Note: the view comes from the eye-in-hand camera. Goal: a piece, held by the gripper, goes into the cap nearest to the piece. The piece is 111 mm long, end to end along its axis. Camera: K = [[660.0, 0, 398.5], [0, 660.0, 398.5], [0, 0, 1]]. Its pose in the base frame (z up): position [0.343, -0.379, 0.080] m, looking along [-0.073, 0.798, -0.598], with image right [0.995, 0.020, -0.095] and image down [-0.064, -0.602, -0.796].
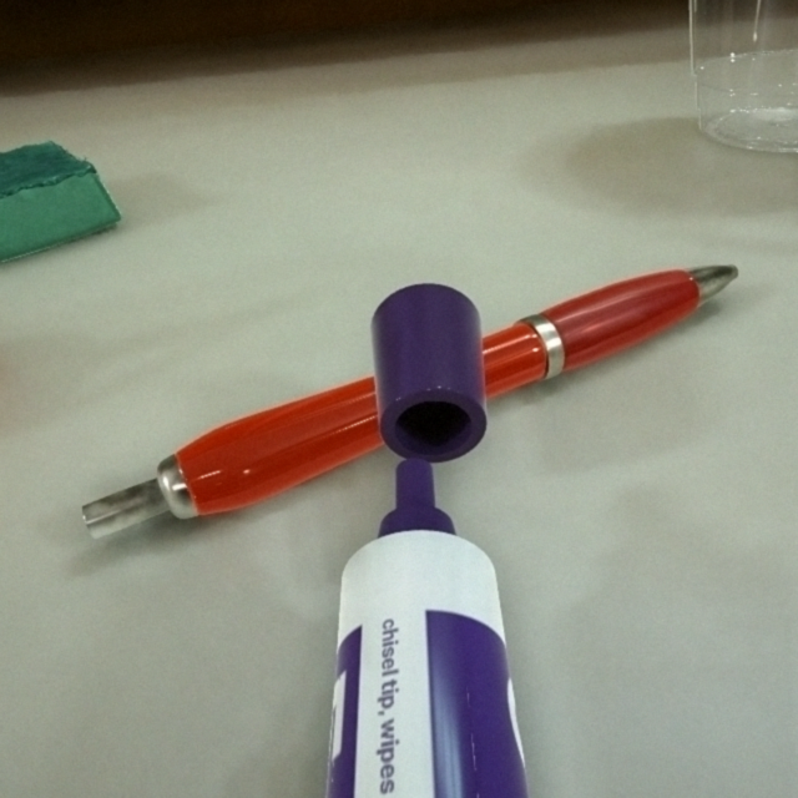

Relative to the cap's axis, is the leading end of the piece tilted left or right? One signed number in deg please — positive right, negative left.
0.0
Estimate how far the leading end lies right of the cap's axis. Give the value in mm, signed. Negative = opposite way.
-3.0
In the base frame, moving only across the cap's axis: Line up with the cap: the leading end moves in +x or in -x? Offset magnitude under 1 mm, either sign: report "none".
+x
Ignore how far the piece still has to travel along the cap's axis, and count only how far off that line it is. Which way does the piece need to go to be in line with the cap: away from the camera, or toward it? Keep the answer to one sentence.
It needs to go away from the camera.
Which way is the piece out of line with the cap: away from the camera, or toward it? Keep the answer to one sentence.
It is out of line toward the camera.
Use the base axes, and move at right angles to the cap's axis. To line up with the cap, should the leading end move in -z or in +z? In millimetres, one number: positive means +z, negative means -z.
-2.1
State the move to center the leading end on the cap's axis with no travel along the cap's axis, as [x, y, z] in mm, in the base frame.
[2.9, 0.3, -2.1]
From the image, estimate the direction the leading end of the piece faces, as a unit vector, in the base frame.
[-0.03, 1.00, 0.01]
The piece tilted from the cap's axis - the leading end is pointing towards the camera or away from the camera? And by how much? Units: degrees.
away, 5.7°
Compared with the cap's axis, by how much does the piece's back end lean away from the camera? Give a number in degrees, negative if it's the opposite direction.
-5.7
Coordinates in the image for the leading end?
[413, 461]
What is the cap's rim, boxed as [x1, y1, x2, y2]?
[394, 400, 472, 455]
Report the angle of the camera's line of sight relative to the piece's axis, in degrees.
43.1°
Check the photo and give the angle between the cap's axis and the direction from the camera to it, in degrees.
46.2°
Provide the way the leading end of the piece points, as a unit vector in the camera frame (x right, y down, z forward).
[-0.01, -0.61, 0.79]
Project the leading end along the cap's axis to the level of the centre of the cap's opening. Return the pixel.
[412, 420]
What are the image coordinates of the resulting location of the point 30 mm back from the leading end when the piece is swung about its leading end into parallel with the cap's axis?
[423, 686]
